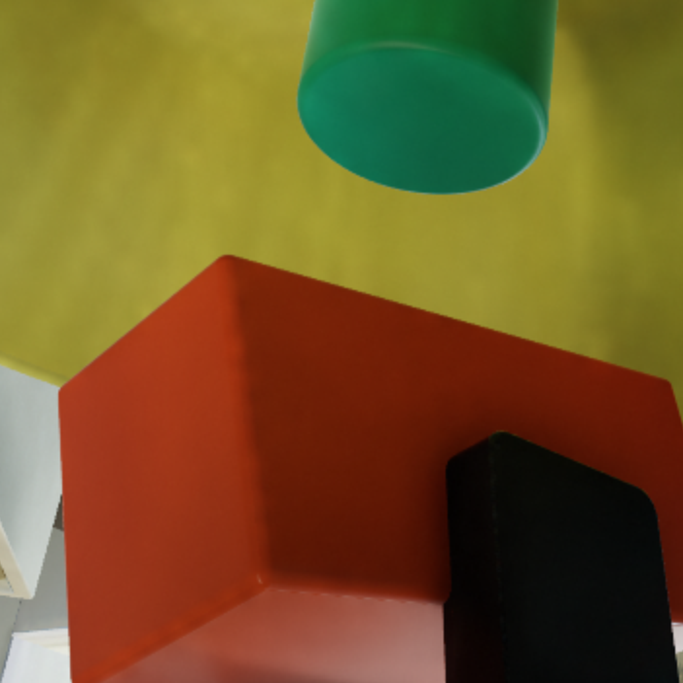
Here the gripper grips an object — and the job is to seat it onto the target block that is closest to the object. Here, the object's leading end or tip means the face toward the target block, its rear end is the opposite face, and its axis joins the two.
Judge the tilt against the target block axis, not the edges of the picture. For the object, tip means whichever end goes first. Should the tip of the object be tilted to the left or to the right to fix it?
The tip should be tilted to the right.
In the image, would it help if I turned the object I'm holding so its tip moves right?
Yes
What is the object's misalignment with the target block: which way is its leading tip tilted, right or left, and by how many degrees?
Left, 16 degrees
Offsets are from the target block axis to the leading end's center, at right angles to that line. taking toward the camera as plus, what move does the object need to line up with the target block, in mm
+3.6 mm
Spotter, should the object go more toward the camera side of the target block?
Yes
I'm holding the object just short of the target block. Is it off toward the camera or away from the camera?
It's off away from the camera.
